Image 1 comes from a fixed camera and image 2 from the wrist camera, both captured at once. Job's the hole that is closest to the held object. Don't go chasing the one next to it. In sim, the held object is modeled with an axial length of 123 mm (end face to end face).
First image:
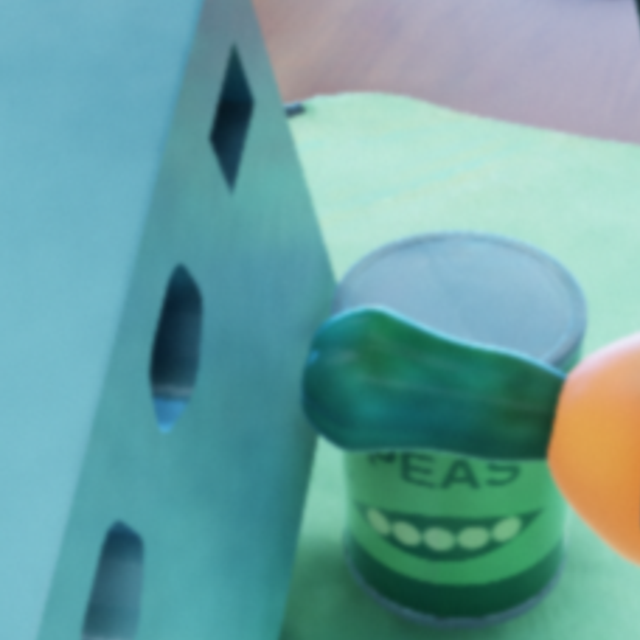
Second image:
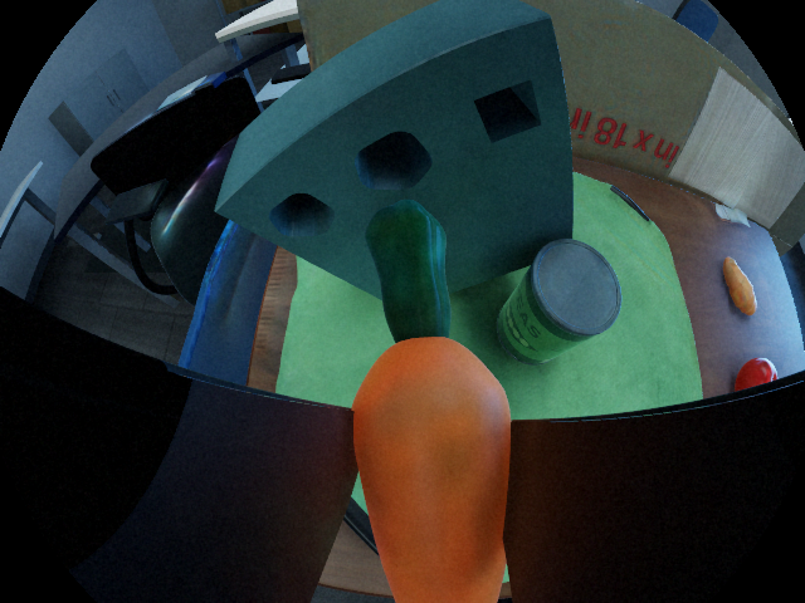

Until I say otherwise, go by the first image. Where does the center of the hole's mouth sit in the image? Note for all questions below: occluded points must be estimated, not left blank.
(177, 346)
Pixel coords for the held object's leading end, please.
(308, 368)
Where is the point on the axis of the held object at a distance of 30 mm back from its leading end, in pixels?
(557, 416)
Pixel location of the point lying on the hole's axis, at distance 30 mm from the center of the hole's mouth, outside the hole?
(416, 375)
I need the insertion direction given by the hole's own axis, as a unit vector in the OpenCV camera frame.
[-0.96, -0.11, 0.25]
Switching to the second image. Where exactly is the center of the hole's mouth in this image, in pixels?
(394, 164)
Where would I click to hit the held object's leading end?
(400, 212)
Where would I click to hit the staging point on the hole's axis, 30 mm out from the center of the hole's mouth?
(413, 258)
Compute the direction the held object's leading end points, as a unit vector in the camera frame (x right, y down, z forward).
[-0.13, -0.94, 0.32]
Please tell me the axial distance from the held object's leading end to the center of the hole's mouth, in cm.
1.69 cm
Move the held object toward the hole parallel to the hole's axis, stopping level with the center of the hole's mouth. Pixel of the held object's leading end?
(391, 165)
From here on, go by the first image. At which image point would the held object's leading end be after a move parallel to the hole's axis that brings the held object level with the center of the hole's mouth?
(176, 351)
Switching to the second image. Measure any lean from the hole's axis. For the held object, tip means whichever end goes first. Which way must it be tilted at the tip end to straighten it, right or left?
left
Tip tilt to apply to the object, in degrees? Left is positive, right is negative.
+2°
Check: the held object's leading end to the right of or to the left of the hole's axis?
left
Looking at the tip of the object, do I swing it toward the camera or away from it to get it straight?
Away
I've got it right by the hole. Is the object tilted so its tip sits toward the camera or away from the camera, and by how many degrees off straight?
Tip toward the camera, 4°
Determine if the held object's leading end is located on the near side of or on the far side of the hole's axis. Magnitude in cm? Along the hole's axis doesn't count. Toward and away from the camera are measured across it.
far side, 0.02 cm
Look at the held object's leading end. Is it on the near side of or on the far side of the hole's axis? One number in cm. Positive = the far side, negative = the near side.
0.02
